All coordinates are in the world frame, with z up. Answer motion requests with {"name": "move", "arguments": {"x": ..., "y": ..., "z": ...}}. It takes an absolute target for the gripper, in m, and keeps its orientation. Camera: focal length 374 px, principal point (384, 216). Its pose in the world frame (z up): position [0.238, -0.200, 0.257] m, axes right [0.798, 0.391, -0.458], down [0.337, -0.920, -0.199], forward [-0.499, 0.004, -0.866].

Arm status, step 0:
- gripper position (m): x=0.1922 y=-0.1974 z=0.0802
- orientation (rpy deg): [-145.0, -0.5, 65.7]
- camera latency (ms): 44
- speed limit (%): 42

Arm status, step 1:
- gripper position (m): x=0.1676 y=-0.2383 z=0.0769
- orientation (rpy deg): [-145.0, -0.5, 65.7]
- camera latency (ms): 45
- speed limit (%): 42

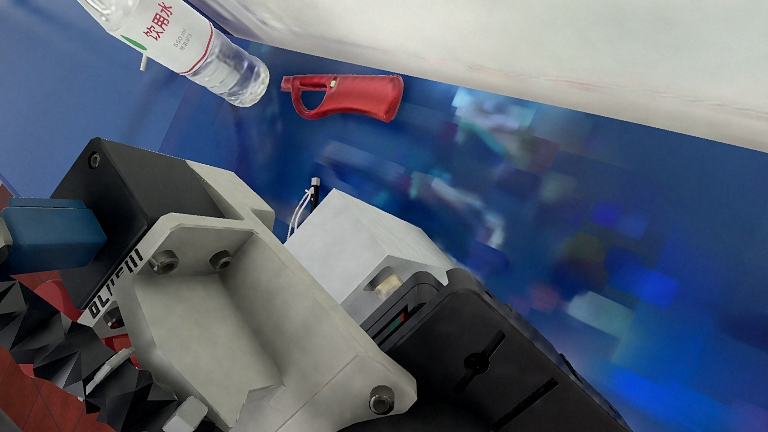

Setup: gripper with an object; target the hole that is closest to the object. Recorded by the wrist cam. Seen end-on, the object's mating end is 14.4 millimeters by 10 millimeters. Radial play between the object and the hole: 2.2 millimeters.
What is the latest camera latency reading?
45 ms
